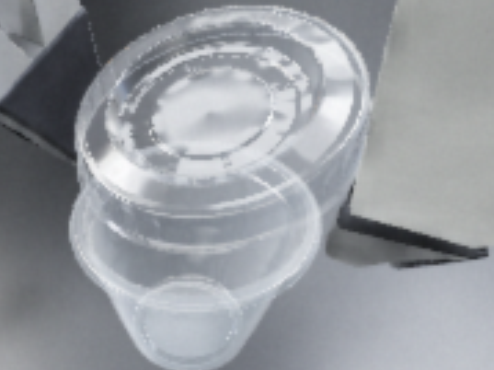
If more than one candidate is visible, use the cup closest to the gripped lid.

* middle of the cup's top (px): (189, 209)
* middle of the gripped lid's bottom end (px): (211, 131)
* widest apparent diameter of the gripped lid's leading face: 302 px
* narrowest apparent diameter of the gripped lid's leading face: 214 px
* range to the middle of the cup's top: 8.3 cm
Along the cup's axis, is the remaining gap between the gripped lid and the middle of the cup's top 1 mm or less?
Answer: no
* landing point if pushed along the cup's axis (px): (208, 186)
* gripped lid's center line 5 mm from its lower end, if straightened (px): (213, 103)
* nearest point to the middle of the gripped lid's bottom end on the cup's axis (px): (190, 155)
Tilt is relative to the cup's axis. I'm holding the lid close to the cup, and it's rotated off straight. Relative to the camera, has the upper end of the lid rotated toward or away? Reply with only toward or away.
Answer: toward
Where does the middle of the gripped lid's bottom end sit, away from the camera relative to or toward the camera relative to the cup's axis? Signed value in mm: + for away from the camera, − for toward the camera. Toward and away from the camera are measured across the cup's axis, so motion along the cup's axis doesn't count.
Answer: 6.4
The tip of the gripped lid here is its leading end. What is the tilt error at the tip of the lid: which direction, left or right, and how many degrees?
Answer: Right, 8°
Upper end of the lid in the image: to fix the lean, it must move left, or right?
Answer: right
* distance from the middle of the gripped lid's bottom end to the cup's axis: 7.2 mm
